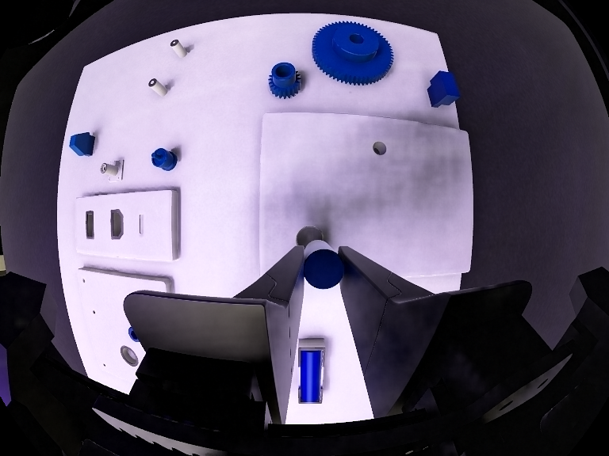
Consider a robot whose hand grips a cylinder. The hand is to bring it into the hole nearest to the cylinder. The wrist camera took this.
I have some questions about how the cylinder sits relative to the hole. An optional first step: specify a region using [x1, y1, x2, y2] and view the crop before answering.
[270, 190, 370, 290]
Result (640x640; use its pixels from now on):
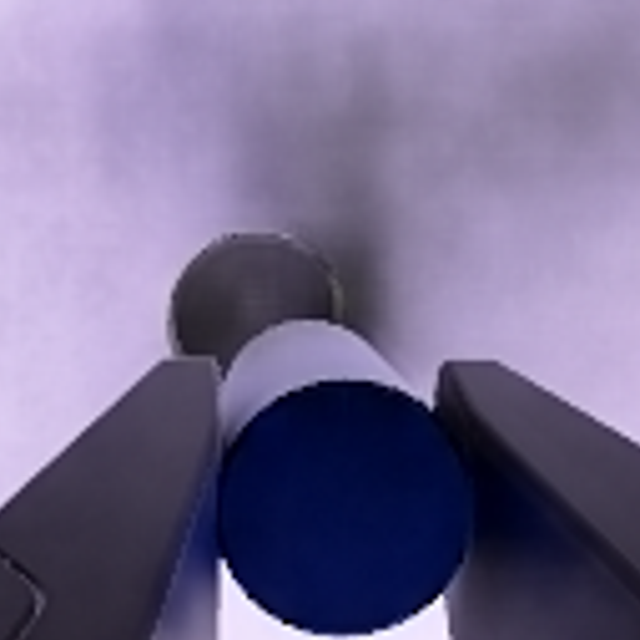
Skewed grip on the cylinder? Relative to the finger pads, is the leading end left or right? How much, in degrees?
Right, 2 deg
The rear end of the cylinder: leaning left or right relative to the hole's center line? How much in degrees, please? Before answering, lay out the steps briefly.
Leading end at (306, 406)
30 mm back along its center line: (327, 459)
If it were straight, that would be at (332, 468)
The difference has a component of 4.6 px left
At about 13.62 px/mm, that's 4.6 / 13.62 = 0.3 mm
Its rear end leans asin(0.3 / 30) = 1° that way, so its leading end points right
Answer: Left, 1 deg
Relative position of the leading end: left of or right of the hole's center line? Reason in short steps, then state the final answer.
Leading end at (306, 406), hole at (257, 322)
Gap along the axis ≈ 3.2 mm
Pushed straight in, it lands at (304, 401)
Its miss has a component of 48.0 px right
Scale that way ≈ 10.58 px/mm
Offset = 48.0 / 10.58 = 4.5 mm
Answer: Right
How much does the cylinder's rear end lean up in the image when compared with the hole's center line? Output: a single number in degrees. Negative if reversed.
1
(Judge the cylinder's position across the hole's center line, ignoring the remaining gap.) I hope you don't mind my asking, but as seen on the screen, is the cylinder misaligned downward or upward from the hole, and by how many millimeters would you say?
Downward, 7.5 mm
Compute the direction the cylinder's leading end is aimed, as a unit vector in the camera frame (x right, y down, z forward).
[0.01, -0.02, 1.00]
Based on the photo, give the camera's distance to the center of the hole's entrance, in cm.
14.4 cm
